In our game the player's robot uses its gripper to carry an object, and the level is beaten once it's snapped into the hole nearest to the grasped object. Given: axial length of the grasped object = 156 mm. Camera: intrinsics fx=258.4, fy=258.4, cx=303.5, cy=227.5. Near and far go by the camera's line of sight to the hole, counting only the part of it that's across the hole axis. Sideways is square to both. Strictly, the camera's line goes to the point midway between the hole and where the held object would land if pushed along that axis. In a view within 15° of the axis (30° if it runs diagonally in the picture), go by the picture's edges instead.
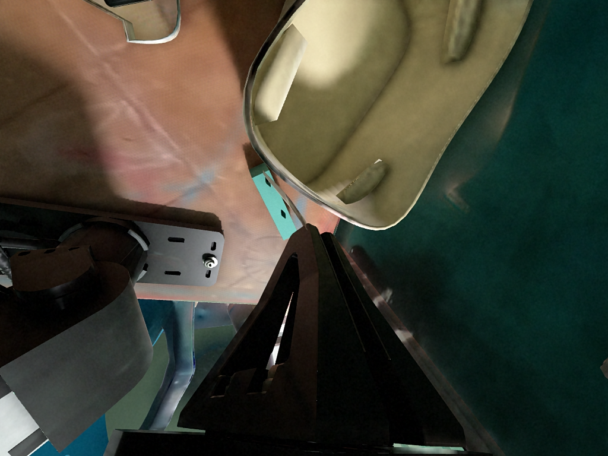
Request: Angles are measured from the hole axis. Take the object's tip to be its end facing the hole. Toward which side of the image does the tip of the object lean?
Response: Left
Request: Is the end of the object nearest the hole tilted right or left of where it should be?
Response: left
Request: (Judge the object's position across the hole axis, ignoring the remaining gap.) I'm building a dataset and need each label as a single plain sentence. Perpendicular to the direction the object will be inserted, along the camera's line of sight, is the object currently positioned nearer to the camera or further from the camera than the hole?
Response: It is positioned nearer to the camera.
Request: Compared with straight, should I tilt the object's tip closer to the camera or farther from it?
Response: Closer to the camera.
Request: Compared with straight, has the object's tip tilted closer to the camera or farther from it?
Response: Farther from the camera.
